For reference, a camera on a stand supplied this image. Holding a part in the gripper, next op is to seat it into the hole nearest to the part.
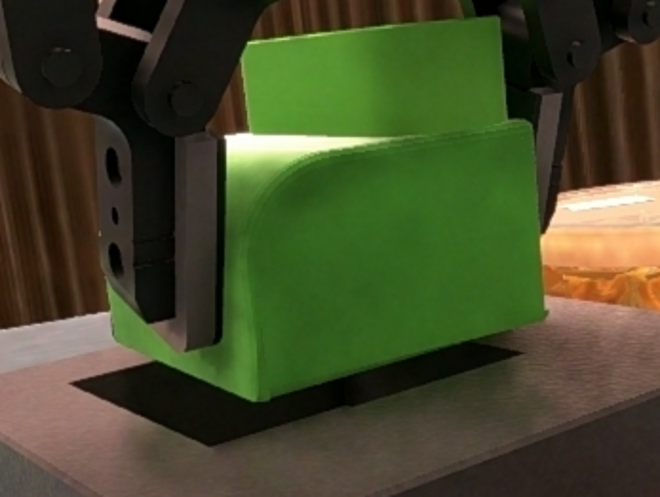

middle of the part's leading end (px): [323, 330]
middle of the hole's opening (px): [288, 368]
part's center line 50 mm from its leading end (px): [294, 73]
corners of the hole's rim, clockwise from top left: [66, 383], [336, 315], [527, 352], [215, 449]
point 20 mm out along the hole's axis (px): [274, 266]
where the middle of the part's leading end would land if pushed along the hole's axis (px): [326, 356]
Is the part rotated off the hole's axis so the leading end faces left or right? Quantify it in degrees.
left, 1°
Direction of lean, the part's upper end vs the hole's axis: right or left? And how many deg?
right, 1°
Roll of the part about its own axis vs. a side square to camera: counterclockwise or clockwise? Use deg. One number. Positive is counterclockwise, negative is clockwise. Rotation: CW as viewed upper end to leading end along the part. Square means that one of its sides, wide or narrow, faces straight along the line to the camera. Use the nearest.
30
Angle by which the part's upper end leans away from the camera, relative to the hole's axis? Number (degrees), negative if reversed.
-2
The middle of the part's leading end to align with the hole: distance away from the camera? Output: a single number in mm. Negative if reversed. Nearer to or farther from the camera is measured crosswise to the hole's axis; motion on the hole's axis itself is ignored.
-6.0
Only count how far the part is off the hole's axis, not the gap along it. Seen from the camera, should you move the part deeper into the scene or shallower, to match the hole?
Shallower
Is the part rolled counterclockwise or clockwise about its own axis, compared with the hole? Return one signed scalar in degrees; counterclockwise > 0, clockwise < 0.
-1
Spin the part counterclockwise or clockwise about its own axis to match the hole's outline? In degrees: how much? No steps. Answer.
counterclockwise, 1°
